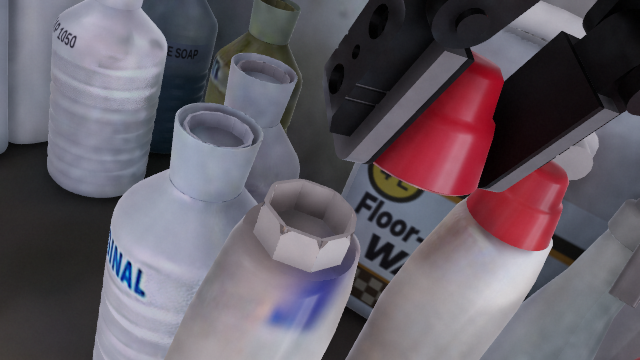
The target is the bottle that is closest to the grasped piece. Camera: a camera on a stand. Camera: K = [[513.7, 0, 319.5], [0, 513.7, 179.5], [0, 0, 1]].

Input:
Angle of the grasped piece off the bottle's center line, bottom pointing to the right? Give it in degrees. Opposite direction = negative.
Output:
-1
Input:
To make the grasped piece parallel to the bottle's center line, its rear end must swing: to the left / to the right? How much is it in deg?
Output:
1° left
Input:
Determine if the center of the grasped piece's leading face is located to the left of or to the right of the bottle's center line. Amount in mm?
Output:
18.8 mm right
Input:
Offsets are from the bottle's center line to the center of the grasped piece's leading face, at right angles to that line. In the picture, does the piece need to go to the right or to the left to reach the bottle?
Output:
It needs to go to the left.
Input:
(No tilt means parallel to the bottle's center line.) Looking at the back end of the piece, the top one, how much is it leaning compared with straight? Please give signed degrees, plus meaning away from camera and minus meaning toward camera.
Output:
+5°
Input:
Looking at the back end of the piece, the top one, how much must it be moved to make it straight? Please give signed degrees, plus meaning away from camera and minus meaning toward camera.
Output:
-5°
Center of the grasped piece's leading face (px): (411, 157)
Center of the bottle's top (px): (311, 207)
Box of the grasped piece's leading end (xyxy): [347, 121, 475, 198]
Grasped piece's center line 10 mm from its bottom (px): (429, 122)
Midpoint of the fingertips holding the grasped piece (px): (428, 132)
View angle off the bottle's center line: 55°
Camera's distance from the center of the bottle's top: 14.7 cm
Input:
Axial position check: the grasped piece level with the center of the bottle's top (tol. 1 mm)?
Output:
No
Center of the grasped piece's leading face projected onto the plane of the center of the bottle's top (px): (370, 238)
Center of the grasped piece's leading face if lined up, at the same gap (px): (344, 124)
